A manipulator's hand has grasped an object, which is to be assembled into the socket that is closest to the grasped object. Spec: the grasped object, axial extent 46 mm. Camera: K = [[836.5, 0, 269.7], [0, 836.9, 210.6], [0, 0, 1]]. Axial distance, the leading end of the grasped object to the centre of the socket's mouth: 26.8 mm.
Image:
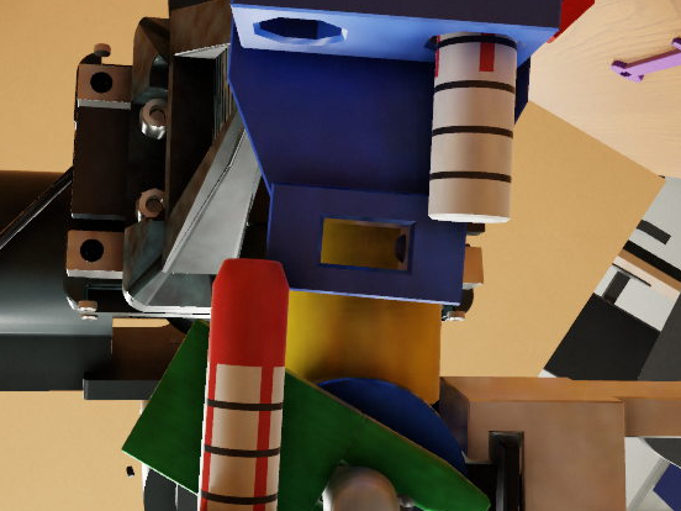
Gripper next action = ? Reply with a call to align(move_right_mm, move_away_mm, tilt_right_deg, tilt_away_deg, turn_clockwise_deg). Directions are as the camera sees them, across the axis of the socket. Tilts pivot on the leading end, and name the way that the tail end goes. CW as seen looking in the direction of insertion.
align(3.6, -2.9, -1, 4, 0)

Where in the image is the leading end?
(252, 260)

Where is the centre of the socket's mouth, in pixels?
(300, 31)

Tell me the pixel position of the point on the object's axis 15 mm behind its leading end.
(244, 389)

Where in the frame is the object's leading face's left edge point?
(219, 258)

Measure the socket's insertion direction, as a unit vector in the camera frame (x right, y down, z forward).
[0.07, -1.00, 0.06]

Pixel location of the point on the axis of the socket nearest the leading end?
(283, 262)

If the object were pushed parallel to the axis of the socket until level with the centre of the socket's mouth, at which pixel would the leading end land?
(269, 35)

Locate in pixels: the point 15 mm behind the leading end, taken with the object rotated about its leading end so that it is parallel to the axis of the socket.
(243, 388)
